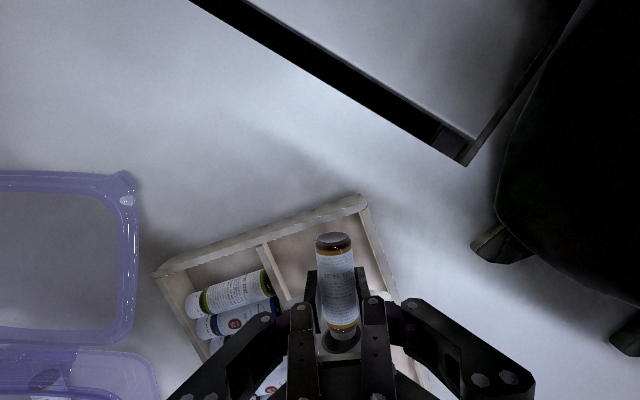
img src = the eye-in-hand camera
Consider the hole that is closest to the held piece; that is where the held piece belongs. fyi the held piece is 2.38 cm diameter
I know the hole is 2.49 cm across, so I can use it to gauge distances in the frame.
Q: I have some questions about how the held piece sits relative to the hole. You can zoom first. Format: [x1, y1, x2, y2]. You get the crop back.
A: [220, 220, 400, 400]
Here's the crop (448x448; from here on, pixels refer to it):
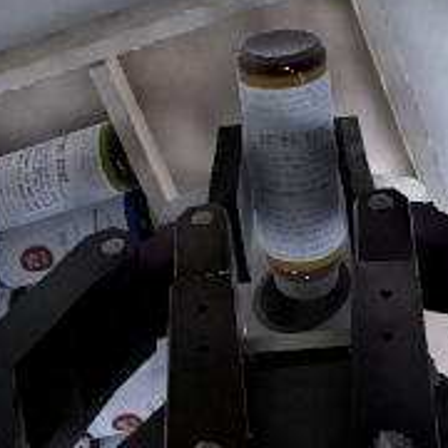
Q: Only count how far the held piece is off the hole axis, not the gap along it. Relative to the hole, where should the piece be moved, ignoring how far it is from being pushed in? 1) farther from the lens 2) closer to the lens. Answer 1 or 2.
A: 2
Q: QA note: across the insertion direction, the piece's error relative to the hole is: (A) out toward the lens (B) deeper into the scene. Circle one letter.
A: B
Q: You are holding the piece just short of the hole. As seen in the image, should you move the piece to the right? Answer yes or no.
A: No
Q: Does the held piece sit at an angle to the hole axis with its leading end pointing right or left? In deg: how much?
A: Left, 12.9°
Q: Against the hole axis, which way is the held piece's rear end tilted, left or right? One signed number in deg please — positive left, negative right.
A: -12.9
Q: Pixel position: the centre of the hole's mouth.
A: (301, 289)
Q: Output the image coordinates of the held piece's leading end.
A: (306, 276)
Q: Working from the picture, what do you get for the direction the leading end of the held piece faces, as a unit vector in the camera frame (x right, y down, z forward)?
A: [0.12, 0.97, 0.23]
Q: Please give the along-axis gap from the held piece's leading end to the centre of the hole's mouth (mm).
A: 2 mm
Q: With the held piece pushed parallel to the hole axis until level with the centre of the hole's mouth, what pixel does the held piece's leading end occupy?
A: (308, 282)
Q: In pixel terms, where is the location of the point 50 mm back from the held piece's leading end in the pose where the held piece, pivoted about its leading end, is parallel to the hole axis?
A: (246, 127)
